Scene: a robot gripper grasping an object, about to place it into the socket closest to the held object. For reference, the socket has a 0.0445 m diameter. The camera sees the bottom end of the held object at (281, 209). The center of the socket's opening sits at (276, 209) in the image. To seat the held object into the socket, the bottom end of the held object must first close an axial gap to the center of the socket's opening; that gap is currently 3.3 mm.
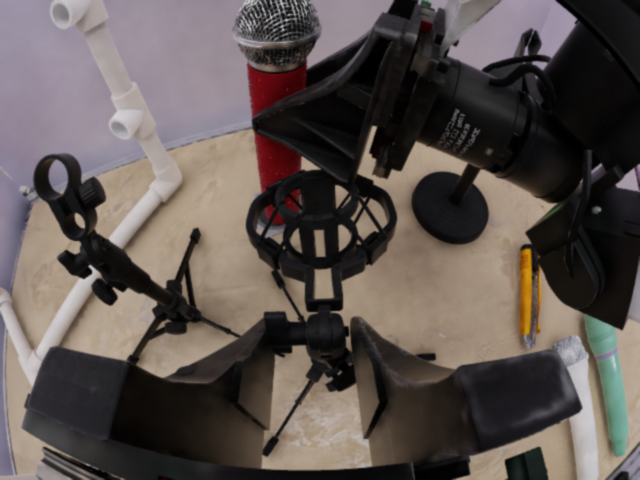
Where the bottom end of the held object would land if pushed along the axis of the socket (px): (282, 211)
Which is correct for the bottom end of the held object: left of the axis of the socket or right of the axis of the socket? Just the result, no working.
Right
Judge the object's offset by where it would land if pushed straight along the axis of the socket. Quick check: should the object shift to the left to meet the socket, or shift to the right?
It should shift to the left.
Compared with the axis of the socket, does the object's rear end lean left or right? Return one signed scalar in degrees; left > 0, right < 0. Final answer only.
-6
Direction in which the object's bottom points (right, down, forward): [-0.09, 0.44, 0.89]
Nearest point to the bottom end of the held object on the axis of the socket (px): (275, 207)
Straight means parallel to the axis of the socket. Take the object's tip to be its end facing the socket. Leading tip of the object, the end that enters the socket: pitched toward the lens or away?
Away
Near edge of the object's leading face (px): (285, 224)
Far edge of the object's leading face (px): (278, 196)
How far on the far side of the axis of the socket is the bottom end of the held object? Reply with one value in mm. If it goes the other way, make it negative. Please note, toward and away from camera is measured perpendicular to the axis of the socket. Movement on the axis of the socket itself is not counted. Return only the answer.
-4.6
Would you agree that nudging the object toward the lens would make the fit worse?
Yes
